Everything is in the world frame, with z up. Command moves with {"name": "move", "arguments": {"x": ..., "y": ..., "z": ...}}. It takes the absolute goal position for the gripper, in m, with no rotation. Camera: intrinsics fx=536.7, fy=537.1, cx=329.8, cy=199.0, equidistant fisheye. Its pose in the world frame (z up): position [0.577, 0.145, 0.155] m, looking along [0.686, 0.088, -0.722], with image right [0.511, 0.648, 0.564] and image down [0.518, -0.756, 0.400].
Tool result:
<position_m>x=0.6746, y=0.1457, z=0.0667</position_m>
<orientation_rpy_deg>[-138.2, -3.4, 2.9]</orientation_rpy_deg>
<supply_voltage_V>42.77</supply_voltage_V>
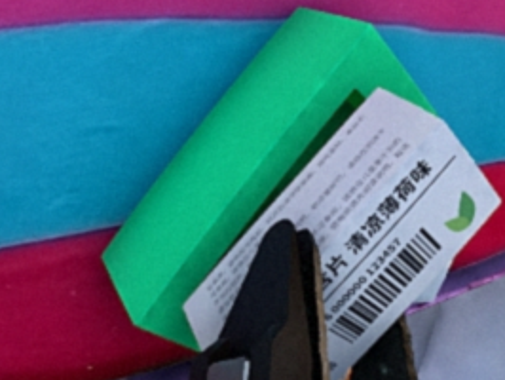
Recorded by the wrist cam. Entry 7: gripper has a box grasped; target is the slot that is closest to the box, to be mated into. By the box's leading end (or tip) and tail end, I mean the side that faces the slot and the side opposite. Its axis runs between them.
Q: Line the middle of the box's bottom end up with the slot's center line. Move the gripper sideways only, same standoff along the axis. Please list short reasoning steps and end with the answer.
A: Now at x=0.6746, y=0.1457, z=0.0667
Move by x=0.0087, y=0.0009, z=0.0000
x: 0.6746 + 0.0087 = 0.6833
y: 0.1457 + 0.0009 = 0.1466
z: 0.0667 + 0.0000 = 0.0667
=> {"name": "move", "arguments": {"x": 0.6833, "y": 0.1466, "z": 0.0667}}

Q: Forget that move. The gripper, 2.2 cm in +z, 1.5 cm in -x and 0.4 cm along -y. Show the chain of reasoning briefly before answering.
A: Now at x=0.6746, y=0.1457, z=0.0667
Move by x=-0.0150, y=-0.0040, z=0.0220
x: 0.6746 - 0.0150 = 0.6596
y: 0.1457 - 0.0040 = 0.1417
z: 0.0667 + 0.0220 = 0.0887
=> {"name": "move", "arguments": {"x": 0.6596, "y": 0.1417, "z": 0.0887}}
